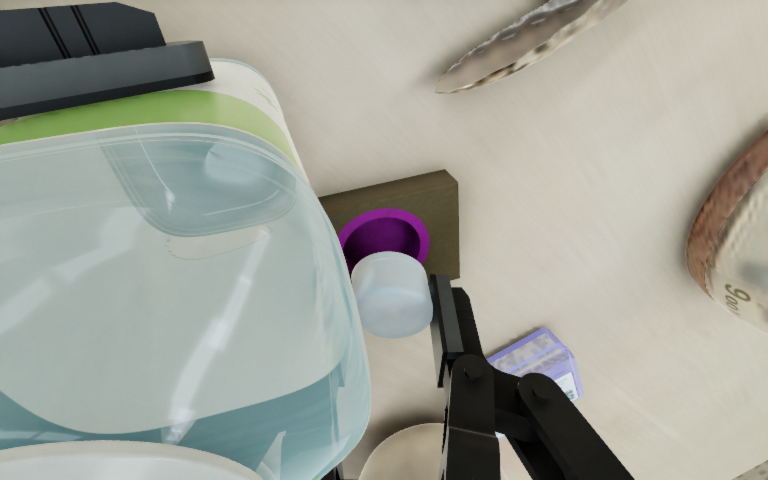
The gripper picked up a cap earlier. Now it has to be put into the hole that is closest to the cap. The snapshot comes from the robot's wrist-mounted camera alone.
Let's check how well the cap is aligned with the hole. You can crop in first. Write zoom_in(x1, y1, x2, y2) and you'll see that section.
zoom_in(280, 170, 450, 340)
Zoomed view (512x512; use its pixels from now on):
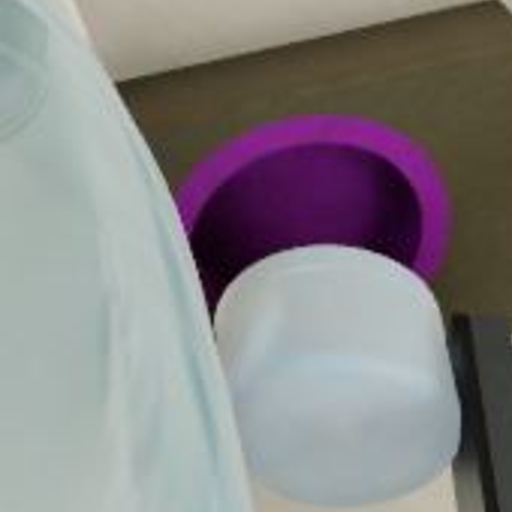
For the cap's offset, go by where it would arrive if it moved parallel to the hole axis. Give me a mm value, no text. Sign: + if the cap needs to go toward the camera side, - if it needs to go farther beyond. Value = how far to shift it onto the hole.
6
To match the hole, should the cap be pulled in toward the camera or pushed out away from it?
Pulled in
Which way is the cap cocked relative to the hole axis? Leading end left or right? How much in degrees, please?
right, 15 degrees
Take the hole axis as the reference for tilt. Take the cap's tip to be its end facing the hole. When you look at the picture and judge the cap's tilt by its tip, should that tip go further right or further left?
The tip should go further left.
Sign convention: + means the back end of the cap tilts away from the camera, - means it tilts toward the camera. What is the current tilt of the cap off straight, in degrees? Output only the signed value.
+3
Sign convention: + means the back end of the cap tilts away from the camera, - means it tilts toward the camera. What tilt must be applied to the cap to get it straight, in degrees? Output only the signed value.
-3
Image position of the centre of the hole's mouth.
(308, 245)
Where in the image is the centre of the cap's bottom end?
(328, 327)
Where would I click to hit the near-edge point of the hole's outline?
(271, 149)
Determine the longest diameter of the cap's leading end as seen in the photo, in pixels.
226 px
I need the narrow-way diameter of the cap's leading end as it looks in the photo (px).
156 px
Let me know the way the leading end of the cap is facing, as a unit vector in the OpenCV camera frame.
[0.02, -0.65, 0.76]
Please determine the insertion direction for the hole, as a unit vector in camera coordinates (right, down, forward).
[-0.22, -0.53, 0.82]
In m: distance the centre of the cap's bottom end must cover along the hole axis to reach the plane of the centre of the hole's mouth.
0.012 m
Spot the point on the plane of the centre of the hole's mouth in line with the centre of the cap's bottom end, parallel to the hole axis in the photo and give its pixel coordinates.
(308, 276)
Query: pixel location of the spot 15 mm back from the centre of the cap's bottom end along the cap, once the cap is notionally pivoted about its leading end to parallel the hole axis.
(354, 398)
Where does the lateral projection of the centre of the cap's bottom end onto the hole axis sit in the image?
(327, 295)
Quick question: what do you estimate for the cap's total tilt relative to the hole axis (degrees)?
16 degrees
